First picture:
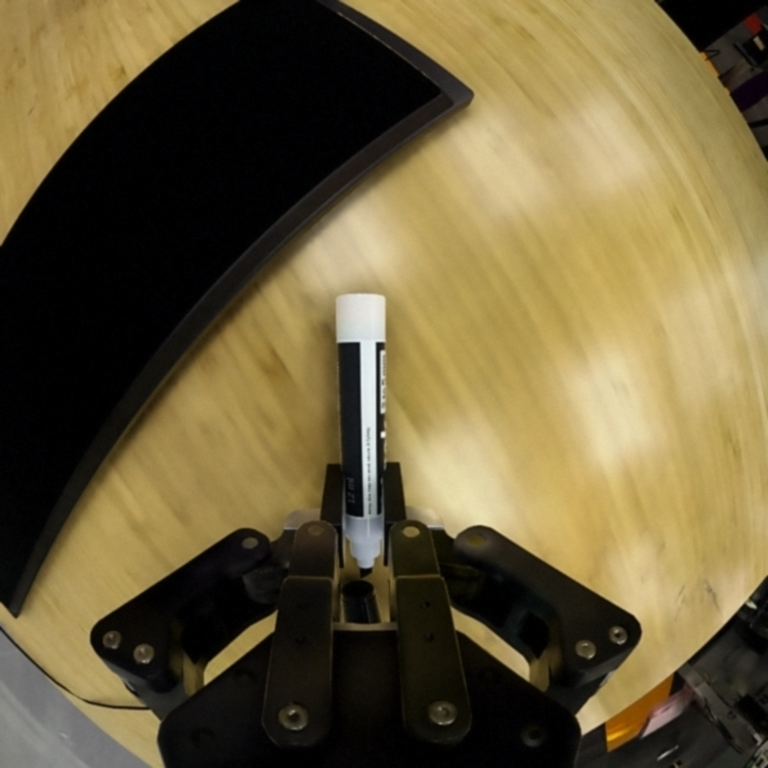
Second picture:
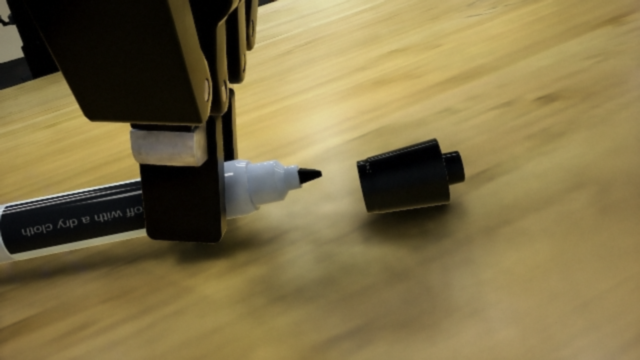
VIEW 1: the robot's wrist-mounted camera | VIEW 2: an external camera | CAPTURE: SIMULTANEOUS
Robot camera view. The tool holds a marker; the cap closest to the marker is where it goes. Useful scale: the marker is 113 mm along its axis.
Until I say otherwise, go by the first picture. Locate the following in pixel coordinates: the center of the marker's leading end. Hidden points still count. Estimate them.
[364, 577]

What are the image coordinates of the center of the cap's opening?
[357, 589]

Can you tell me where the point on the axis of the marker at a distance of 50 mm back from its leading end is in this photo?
[360, 467]

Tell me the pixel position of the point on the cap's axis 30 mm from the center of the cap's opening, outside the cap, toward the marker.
[348, 532]

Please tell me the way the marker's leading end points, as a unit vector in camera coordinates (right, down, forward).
[0.01, 1.00, 0.09]

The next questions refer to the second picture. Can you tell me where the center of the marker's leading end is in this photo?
[322, 172]

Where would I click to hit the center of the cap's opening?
[361, 187]

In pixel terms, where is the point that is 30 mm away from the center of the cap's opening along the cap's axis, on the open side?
[258, 210]

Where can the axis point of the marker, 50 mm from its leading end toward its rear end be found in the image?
[158, 204]

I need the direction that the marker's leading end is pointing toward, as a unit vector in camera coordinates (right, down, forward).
[0.97, -0.19, -0.16]

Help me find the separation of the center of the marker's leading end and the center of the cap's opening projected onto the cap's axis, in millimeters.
10.1 mm

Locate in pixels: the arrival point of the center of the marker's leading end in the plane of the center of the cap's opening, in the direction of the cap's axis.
[357, 165]

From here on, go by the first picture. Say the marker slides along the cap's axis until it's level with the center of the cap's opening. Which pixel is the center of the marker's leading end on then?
[366, 595]

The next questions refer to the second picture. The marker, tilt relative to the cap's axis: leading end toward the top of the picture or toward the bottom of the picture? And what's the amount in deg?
Down, 1 degree

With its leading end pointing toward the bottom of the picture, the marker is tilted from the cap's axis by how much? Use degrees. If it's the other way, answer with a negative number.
1

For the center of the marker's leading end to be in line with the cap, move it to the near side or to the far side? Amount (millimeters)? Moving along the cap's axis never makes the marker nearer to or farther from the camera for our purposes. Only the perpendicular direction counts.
Near side, 1.7 mm

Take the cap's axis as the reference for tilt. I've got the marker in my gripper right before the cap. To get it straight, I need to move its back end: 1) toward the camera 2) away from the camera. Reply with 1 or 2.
1

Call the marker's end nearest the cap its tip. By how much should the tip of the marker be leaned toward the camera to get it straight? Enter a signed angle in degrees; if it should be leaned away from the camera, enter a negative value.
-5°

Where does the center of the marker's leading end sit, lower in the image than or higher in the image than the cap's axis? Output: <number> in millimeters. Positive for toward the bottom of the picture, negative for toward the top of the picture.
-6.5

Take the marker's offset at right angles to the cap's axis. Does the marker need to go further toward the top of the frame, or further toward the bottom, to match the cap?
Further toward the bottom

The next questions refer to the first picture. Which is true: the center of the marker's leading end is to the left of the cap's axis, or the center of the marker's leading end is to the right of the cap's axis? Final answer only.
Right
